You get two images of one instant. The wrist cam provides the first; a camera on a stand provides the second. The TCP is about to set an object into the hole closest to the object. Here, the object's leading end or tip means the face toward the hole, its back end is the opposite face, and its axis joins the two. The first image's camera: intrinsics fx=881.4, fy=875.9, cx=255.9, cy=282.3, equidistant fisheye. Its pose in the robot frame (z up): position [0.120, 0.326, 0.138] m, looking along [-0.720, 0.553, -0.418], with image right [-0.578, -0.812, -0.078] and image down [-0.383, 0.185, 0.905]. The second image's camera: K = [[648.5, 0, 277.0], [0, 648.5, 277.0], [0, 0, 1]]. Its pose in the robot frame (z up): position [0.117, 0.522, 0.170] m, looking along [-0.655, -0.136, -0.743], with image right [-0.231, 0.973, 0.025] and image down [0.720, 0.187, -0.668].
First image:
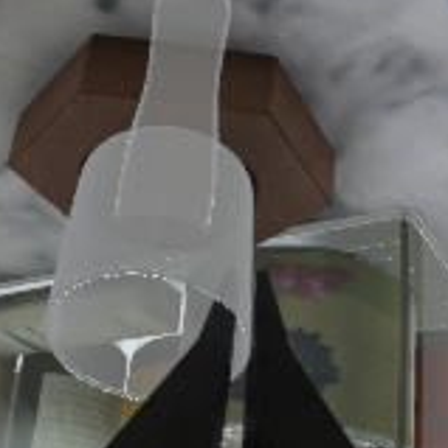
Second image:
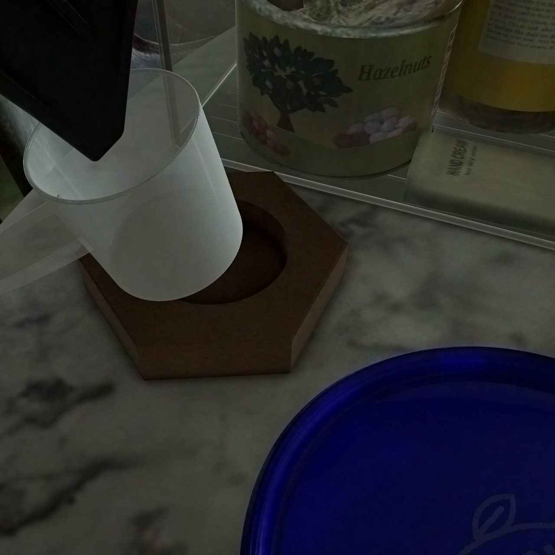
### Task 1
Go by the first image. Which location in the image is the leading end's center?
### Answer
(166, 189)
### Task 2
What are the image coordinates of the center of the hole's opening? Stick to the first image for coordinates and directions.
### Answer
(168, 186)
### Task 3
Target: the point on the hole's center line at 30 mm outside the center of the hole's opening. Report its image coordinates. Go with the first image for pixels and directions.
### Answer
(154, 287)
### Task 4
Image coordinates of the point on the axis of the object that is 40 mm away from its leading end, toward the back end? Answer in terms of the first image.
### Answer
(148, 313)
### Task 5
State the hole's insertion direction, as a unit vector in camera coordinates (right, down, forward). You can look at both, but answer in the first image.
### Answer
[0.08, -0.90, 0.42]
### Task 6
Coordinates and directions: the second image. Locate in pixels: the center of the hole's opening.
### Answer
(213, 246)
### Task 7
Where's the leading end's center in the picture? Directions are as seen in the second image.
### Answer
(175, 243)
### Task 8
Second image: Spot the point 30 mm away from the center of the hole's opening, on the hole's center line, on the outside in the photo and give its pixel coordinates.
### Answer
(208, 174)
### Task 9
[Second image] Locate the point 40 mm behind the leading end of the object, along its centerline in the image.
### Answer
(124, 153)
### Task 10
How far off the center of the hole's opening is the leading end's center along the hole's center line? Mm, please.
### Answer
8 mm
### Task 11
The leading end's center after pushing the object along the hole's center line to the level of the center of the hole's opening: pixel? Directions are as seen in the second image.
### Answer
(178, 262)
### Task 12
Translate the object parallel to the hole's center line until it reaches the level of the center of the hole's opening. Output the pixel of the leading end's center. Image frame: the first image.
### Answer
(170, 160)
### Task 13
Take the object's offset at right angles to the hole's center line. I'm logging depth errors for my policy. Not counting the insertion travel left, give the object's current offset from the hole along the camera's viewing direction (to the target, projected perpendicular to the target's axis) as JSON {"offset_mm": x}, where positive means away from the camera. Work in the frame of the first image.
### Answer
{"offset_mm": -13}
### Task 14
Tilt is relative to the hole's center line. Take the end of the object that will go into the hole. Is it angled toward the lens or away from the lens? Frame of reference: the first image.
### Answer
Away from the lens
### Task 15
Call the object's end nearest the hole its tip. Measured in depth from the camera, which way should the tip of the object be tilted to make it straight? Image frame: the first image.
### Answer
Toward the camera
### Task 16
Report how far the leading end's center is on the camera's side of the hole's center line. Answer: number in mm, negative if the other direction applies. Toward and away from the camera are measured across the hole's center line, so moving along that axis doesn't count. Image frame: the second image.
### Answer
5
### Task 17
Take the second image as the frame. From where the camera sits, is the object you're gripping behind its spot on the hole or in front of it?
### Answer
In front
